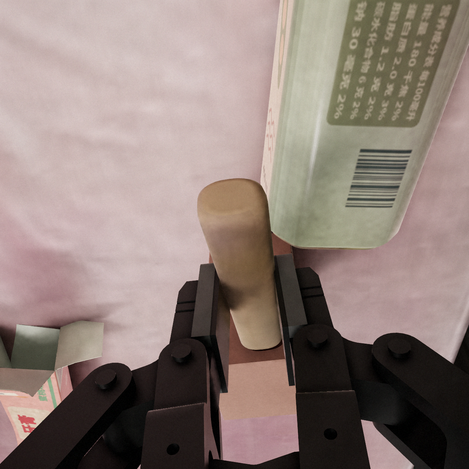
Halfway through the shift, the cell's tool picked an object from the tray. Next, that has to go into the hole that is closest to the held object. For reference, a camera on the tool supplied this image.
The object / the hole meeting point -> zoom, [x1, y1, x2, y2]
[90, 199, 360, 469]
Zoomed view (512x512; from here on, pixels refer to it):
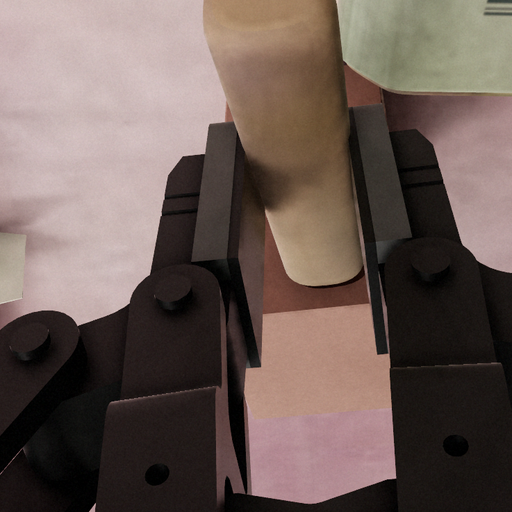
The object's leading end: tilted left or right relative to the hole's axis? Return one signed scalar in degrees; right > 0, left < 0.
-1
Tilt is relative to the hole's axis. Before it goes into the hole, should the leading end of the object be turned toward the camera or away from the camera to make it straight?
toward
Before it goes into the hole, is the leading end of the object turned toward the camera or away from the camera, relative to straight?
away
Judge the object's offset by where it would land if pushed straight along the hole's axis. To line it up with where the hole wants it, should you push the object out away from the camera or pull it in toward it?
Push out
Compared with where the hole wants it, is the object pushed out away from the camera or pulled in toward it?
Pulled in
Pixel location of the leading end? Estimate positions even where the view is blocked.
(323, 258)
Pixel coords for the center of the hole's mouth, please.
(331, 262)
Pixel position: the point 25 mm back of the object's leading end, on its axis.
(314, 216)
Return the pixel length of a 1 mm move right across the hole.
4.1
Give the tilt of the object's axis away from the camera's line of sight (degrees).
19
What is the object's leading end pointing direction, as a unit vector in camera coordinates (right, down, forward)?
[0.12, 0.51, 0.85]
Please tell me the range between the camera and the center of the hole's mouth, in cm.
22.9 cm
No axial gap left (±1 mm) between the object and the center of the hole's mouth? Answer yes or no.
no
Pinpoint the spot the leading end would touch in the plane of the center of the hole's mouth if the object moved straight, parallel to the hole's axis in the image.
(335, 300)
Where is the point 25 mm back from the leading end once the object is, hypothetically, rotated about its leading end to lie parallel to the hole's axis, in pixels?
(304, 186)
